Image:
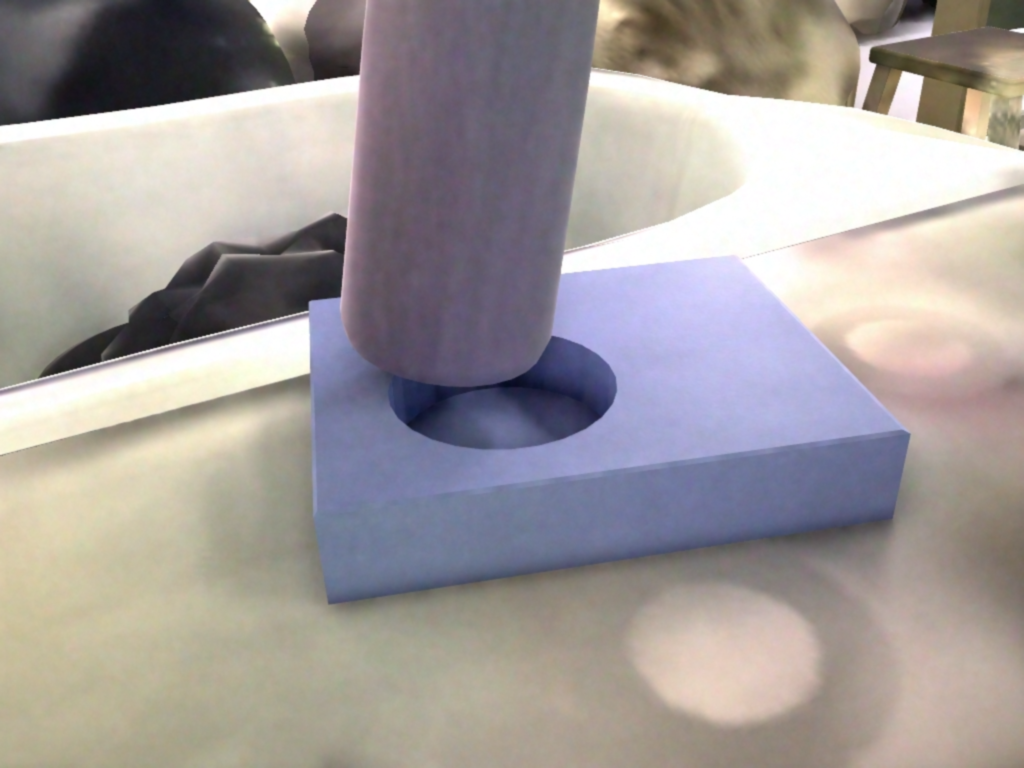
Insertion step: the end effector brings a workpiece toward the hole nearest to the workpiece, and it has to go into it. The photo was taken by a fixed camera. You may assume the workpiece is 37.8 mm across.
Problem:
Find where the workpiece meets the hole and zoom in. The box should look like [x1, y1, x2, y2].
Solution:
[60, 0, 660, 600]
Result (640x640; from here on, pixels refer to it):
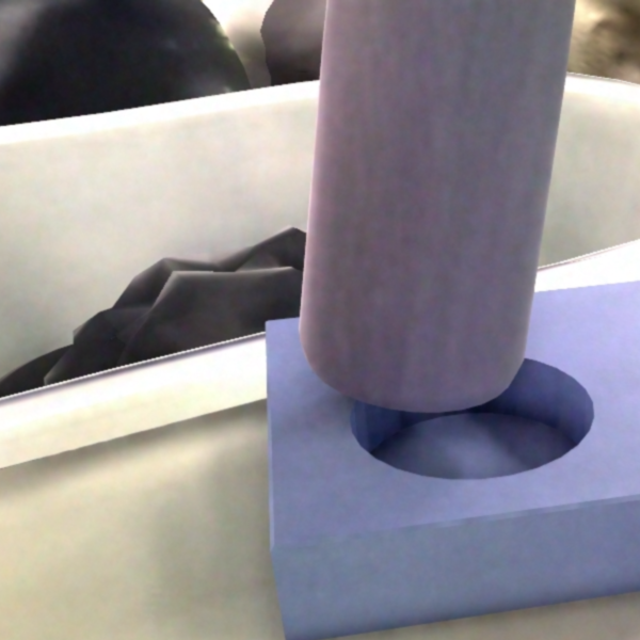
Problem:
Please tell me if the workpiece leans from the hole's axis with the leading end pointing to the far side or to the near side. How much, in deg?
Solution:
1 deg to the far side
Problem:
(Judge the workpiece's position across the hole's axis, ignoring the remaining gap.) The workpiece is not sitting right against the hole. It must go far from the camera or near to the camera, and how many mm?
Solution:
Near to the camera, by 10 mm.
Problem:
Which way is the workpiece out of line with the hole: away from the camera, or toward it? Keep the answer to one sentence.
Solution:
It is out of line away from the camera.
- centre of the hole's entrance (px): (472, 410)
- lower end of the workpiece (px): (410, 358)
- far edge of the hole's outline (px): (465, 353)
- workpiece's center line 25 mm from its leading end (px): (426, 220)
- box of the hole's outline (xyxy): [349, 353, 593, 479]
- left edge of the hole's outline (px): (349, 417)
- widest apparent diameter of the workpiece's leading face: 213 px
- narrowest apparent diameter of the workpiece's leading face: 103 px
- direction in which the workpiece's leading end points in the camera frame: [-0.13, 0.85, 0.52]
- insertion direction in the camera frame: [0.03, 0.86, 0.51]
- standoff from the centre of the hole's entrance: 5 mm
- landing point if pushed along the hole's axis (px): (412, 383)
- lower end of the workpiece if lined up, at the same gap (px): (470, 384)
